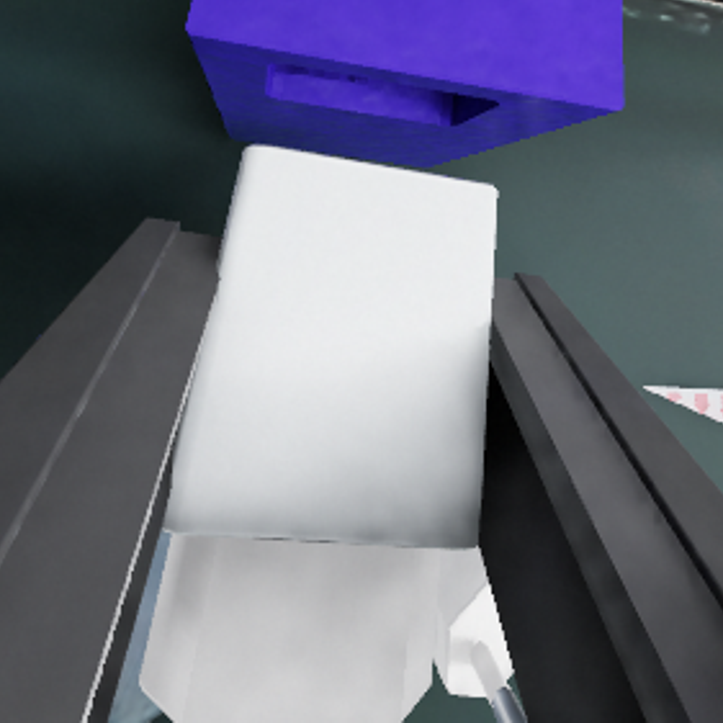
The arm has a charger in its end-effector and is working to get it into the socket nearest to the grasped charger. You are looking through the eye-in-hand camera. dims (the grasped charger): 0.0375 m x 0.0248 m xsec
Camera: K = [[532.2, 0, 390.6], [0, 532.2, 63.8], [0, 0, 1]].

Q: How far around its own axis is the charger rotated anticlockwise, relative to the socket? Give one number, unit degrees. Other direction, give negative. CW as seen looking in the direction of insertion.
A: 1
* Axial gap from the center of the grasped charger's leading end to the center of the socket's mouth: 14 mm
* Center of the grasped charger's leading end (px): [364, 176]
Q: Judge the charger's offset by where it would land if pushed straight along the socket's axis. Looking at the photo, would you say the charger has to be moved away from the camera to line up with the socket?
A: Yes
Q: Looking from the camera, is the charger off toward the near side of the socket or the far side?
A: Near side
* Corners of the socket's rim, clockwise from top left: [267, 60], [506, 102], [453, 127], [265, 97]
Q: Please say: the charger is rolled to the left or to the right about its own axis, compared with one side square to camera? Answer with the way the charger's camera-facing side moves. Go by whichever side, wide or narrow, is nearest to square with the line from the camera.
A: Right
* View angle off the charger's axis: 80 deg
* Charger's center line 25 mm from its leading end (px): [338, 350]
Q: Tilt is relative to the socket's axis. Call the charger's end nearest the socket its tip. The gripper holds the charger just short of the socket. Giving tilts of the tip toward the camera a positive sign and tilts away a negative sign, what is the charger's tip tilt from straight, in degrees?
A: -5°
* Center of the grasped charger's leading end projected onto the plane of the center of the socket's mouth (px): [374, 93]
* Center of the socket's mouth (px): [375, 99]
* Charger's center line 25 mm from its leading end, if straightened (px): [342, 348]
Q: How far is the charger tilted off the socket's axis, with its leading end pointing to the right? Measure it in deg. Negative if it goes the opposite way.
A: 1
